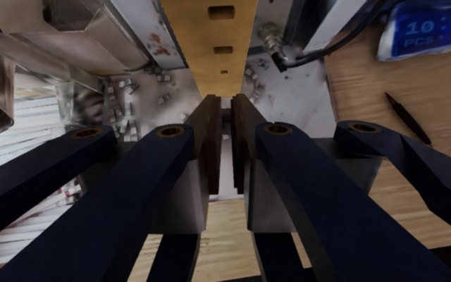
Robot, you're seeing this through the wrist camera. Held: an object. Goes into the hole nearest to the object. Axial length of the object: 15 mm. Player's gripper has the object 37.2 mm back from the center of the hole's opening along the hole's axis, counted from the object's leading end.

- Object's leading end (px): (225, 108)
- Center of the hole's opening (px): (223, 50)
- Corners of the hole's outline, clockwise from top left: (212, 46), (233, 45), (233, 53), (213, 54)
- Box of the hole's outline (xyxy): [212, 45, 233, 54]
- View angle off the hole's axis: 59°
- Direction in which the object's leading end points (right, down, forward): [-0.04, -1.00, 0.00]
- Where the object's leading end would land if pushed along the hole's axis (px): (223, 47)
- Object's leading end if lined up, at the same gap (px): (225, 109)
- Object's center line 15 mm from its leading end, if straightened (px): (226, 134)
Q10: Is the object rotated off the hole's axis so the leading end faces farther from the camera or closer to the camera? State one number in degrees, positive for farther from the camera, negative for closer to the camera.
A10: -4
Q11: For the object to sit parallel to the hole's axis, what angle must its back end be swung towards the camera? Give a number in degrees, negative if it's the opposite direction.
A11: +4
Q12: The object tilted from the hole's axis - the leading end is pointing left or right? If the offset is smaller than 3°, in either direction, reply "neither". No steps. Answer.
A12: neither
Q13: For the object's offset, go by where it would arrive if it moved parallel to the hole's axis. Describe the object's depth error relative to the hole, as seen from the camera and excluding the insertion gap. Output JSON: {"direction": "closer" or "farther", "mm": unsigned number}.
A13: {"direction": "closer", "mm": 3.2}
